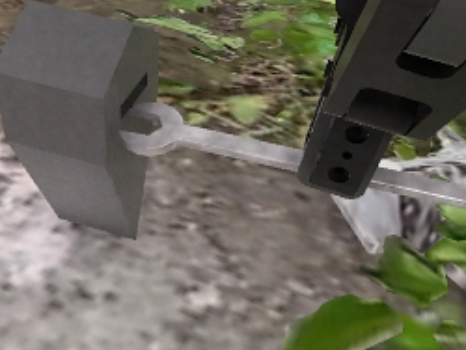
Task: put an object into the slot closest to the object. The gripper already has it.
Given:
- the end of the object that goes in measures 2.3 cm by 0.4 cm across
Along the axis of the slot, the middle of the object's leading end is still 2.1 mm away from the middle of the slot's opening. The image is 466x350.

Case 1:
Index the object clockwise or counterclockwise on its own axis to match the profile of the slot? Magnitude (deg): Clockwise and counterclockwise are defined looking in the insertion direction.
clockwise, 9°

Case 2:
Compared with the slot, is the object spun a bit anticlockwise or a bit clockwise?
anticlockwise

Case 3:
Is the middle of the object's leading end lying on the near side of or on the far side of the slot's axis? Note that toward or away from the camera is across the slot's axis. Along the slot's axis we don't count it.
near side

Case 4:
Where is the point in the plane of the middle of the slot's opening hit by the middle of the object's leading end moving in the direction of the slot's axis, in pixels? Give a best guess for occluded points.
(118, 120)

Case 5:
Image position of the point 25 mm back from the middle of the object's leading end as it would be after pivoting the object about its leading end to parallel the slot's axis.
(191, 139)

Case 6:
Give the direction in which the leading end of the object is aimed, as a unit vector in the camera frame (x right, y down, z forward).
[-0.97, -0.21, 0.15]

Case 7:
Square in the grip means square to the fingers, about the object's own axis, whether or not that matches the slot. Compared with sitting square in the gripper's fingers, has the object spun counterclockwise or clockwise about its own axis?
counterclockwise

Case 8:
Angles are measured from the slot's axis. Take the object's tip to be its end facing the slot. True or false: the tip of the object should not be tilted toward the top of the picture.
False

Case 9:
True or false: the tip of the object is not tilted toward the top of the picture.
True

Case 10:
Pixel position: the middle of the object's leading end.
(124, 122)

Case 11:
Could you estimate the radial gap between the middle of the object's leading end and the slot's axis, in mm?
14.1 mm
